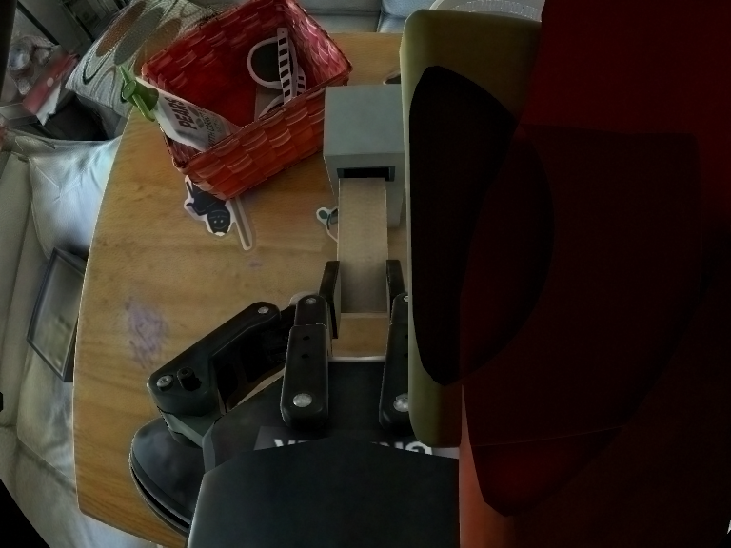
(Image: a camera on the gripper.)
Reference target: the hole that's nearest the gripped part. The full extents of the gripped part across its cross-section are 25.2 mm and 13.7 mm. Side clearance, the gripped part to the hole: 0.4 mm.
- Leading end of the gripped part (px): [362, 183]
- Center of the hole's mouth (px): [366, 174]
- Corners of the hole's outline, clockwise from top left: [341, 169], [390, 167], [389, 180], [343, 182]
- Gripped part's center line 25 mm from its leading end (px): [362, 223]
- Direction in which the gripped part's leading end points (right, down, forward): [-0.01, -0.95, 0.30]
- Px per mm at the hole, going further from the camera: 0.9
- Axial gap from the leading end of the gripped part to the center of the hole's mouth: 2 mm
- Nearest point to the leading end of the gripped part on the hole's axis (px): [366, 178]
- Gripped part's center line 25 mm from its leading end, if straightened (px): [363, 225]
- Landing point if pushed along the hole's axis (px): [362, 180]
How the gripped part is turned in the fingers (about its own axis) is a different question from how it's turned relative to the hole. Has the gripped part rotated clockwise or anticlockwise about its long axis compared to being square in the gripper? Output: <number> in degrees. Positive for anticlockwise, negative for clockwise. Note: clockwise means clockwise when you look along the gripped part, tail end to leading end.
-1
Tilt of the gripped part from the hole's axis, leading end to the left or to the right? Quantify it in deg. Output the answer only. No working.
Right, 1 degree
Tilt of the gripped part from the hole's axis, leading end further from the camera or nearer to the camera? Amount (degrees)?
Further, 4 degrees
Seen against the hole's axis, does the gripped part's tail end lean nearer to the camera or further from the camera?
Nearer
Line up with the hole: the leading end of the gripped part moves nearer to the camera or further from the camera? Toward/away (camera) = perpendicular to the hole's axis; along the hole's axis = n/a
Nearer
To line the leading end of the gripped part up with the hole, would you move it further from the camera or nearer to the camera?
Nearer
